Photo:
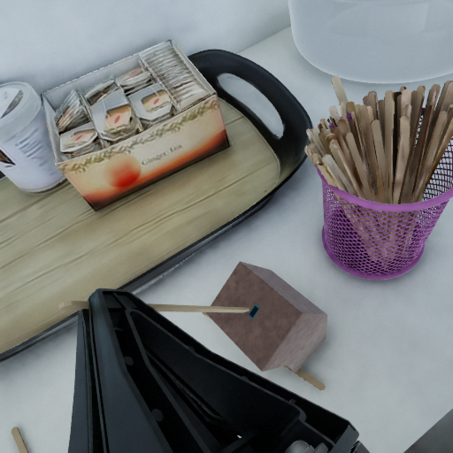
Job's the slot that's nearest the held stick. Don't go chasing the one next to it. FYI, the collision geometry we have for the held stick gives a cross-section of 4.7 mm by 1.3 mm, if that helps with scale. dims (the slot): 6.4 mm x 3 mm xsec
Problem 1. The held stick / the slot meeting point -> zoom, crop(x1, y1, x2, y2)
crop(180, 260, 280, 360)
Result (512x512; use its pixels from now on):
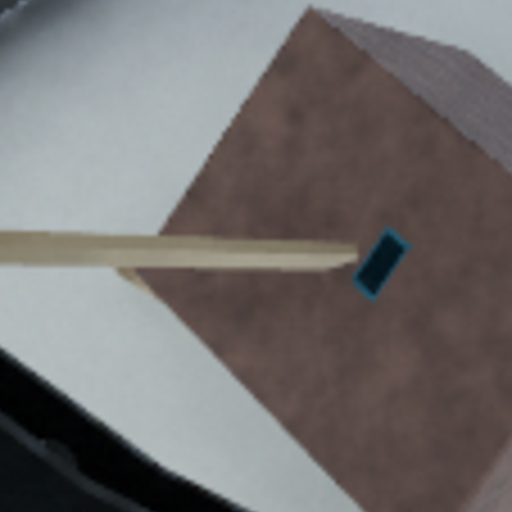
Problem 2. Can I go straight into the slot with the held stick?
Not yet. Twist the held stick 34° counterclockwise, as seen from its back end. Then slide it straight in.
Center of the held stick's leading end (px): (345, 256)
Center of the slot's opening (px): (380, 263)
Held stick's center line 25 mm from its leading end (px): (217, 253)
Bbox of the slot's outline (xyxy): [355, 231, 405, 295]
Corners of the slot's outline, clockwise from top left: (386, 231), (405, 249), (373, 295), (355, 278)
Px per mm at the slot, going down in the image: 9.3
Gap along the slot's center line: 8.7 mm
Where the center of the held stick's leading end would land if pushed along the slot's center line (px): (383, 258)
